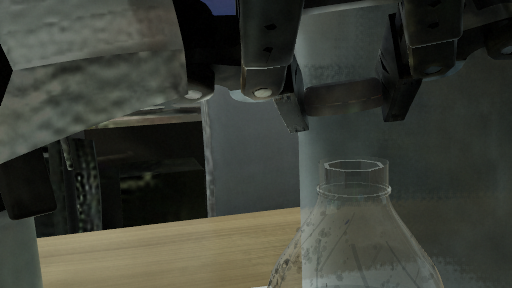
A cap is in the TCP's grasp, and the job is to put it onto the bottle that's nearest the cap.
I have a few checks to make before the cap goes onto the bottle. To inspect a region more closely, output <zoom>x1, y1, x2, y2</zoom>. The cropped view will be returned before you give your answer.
<zoom>280, 40, 410, 170</zoom>
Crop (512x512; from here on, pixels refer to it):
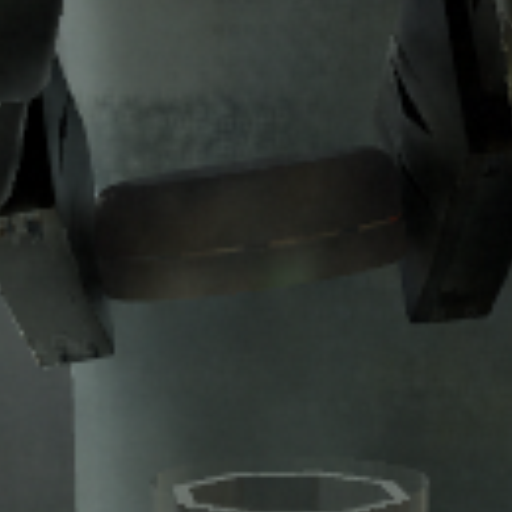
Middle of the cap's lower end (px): [253, 276]
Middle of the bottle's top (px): [288, 492]
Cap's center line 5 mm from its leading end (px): [246, 219]
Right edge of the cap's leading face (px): [408, 254]
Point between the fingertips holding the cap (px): [243, 246]
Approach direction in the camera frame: [0.04, 0.99, 0.15]
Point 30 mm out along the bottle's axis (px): [285, 149]
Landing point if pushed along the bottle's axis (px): [256, 490]
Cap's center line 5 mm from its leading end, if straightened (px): [253, 218]
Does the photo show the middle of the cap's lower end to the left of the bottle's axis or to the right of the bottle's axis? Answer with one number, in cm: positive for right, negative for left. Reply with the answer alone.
-0.3
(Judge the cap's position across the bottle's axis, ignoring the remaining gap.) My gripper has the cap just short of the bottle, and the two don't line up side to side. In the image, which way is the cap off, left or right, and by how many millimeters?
Left, 3 mm
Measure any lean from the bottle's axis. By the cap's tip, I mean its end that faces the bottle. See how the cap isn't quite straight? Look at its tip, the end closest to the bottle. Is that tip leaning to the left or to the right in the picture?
Right
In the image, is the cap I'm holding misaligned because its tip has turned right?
Yes
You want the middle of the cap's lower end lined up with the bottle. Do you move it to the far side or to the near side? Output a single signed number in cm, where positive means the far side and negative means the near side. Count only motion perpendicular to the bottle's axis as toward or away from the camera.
-0.1
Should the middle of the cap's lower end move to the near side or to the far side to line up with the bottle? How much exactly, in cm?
Near side, 0.1 cm
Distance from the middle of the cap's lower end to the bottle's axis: 0.3 cm
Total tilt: 7°
